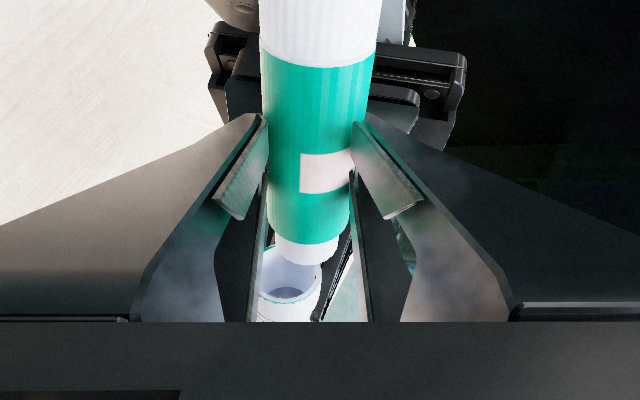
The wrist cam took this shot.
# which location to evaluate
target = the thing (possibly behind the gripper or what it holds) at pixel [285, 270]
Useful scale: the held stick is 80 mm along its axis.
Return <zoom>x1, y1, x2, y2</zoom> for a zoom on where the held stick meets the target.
<zoom>130, 40, 450, 360</zoom>
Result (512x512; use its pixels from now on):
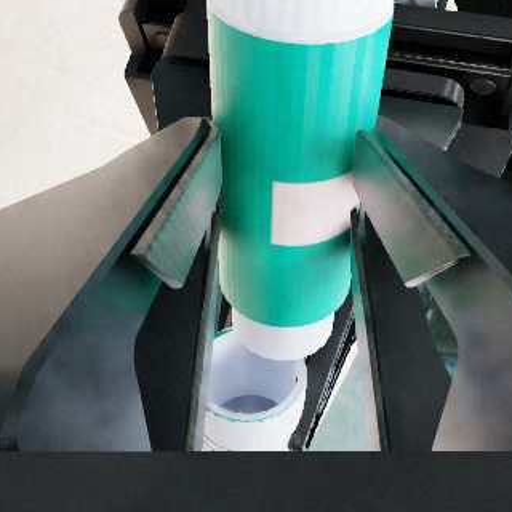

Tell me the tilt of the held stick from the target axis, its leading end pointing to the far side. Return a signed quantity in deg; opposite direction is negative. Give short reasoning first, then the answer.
If it were straight, the held stick would be seen about 38° from end-on
It's seen about 39° from end-on
Its back end leans 39 - 38 = 1° to the far side, so its leading end points to the near side
Answer: -1

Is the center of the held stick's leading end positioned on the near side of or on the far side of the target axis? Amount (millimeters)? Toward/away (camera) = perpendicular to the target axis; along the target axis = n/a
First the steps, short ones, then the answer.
Leading end at [282, 319], target at [248, 369]
Gap along the axis ≈ 14.8 mm
Pushed straight in, it lands at [280, 361]
Its miss has a component of 8.0 px to the far side
Scale that way ≈ 3.95 px/mm
Offset = 8.0 / 3.95 = 2.0 mm
Answer: Far side, 2.0 mm

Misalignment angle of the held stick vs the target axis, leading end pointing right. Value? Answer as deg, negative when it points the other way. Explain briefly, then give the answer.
Leading end at [282, 319]
50 mm back along its center line: [295, 102]
If it were straight, that would be at [293, 105]
The difference has a component of 1.8 px right
At about 6.91 px/mm, that's 1.8 / 6.91 = 0.3 mm
Its back end leans asin(0.3 / 50) = 0° that way
Answer: 0

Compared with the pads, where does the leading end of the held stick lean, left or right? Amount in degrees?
Left, 1°
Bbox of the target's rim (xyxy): [197, 328, 299, 414]
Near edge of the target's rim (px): [246, 414]
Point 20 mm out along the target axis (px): [247, 310]
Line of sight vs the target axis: 34°
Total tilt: 1°
